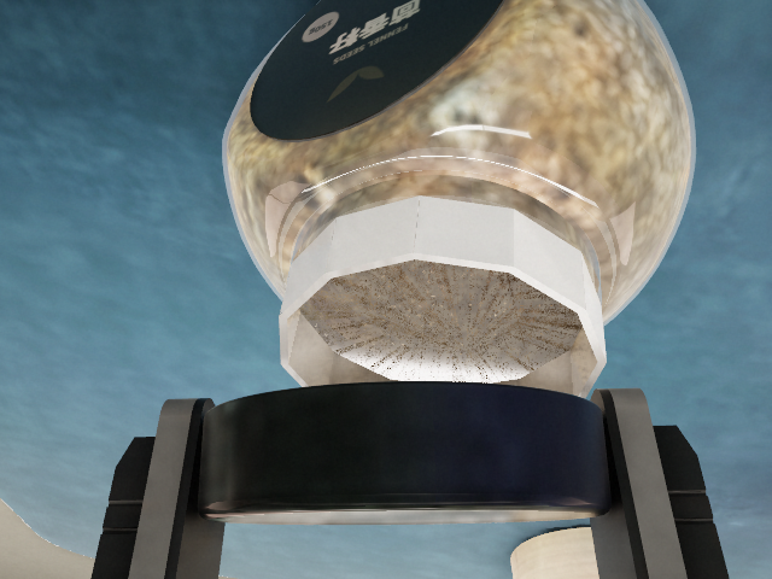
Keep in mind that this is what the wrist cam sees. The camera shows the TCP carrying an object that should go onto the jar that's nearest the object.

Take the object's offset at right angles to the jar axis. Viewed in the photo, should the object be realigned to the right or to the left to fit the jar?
Right
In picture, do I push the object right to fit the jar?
Yes
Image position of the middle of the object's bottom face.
[401, 421]
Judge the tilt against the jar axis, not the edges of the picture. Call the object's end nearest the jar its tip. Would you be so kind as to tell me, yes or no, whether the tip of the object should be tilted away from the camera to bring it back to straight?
Yes
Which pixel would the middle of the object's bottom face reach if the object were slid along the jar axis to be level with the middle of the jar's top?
[408, 360]
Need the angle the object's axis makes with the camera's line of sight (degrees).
81 deg
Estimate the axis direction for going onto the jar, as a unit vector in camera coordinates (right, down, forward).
[0.11, -0.77, 0.63]
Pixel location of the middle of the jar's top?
[436, 363]
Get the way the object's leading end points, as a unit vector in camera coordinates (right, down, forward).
[-0.01, -0.94, 0.33]
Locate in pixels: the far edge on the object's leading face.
[395, 446]
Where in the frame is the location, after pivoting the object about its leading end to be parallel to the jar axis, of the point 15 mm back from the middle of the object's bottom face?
[392, 509]
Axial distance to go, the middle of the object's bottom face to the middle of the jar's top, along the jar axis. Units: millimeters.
12.0 mm
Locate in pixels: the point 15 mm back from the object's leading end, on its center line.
[403, 517]
